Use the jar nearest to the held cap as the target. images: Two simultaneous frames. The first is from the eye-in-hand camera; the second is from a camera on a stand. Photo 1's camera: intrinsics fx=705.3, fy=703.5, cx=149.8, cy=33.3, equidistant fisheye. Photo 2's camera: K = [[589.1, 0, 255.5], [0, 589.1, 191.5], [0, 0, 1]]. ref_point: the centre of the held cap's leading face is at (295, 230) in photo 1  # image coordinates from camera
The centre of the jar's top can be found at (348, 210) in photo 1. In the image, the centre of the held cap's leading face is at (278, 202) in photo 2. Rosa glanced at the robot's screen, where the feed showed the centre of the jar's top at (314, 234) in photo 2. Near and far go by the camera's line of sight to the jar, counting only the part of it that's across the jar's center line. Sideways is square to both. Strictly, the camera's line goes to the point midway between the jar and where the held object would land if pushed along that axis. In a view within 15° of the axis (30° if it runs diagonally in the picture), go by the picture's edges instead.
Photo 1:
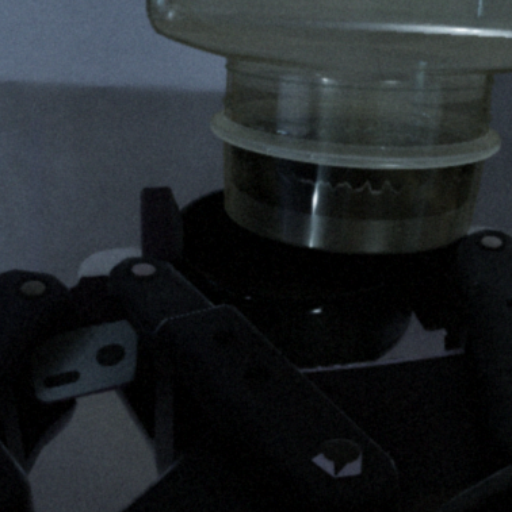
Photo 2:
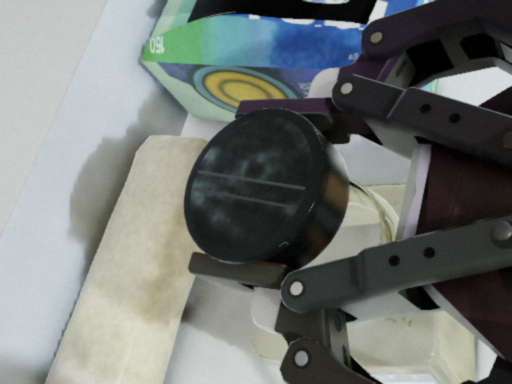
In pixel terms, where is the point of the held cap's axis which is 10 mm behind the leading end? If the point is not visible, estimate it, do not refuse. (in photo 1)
(292, 270)
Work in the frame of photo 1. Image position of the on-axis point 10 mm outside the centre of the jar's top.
(342, 258)
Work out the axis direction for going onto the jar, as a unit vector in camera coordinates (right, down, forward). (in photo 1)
[0.04, -1.00, -0.06]
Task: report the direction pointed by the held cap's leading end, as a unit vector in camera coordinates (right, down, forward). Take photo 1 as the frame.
[-0.01, -0.98, -0.20]
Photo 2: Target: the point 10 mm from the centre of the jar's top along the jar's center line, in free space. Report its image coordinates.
(305, 223)
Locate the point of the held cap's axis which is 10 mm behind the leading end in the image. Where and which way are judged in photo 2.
(263, 191)
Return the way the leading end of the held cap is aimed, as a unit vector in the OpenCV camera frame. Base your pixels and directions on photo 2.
[0.54, 0.39, 0.75]
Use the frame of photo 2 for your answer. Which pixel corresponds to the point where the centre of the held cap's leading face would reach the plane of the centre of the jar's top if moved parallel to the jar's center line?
(287, 212)
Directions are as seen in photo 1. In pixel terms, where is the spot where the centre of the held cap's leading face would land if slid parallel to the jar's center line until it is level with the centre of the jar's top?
(299, 192)
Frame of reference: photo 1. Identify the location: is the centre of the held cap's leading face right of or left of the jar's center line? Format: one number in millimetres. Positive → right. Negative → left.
-10
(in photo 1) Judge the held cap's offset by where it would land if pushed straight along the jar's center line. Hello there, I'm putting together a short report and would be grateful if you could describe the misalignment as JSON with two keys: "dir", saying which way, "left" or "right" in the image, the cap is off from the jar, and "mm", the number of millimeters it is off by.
{"dir": "left", "mm": 10}
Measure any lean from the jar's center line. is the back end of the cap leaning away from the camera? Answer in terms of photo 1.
yes
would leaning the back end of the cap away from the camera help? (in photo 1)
no
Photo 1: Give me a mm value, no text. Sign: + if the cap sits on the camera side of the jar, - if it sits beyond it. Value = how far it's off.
-10
